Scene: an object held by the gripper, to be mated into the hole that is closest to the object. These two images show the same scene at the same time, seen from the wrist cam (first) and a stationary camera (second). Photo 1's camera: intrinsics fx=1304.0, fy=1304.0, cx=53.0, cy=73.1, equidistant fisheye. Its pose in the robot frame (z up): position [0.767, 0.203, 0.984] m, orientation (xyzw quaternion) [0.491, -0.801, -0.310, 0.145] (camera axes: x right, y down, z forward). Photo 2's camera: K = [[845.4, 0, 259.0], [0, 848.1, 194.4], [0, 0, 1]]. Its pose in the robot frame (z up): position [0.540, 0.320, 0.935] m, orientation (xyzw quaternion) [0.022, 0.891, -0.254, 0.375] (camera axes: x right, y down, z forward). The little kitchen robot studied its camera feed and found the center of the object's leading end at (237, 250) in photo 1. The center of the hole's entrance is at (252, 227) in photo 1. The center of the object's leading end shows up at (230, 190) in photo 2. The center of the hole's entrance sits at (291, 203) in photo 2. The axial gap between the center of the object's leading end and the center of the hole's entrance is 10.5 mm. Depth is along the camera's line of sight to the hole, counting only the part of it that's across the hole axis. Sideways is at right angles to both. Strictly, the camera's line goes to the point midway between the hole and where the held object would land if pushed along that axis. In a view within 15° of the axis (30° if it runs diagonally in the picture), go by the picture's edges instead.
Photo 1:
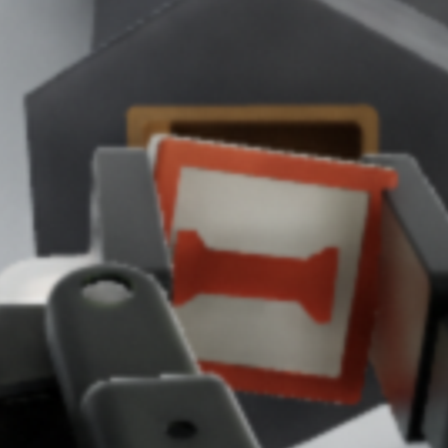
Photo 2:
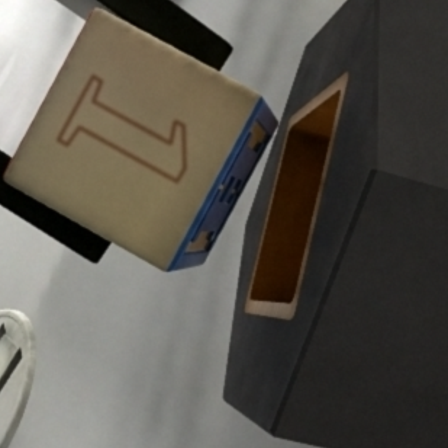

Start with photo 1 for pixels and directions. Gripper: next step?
Tilt the object's back end 7° left and 20° away from the camera, pivoting on its leading end. Turn it 10° counterclockwise, as seen from its back end. Then push it straight in.

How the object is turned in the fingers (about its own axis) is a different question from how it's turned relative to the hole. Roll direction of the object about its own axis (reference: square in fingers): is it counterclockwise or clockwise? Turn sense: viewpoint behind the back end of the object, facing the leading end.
clockwise
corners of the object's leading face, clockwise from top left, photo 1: (148, 132), (355, 162), (324, 364), (117, 336)
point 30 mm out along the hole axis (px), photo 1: (215, 297)
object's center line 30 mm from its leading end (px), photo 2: (77, 107)
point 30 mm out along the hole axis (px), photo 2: (116, 156)
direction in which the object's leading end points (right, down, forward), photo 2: [0.87, 0.47, -0.12]
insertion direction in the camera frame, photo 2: [0.95, 0.26, 0.17]
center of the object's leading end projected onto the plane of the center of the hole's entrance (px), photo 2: (290, 206)
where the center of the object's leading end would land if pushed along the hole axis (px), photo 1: (249, 227)

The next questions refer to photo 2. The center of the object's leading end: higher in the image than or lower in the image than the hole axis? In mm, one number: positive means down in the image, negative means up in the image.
0.5

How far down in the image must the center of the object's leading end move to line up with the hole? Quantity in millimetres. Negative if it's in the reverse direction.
-0.5

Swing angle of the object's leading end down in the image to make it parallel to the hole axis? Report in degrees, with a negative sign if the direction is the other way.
-13
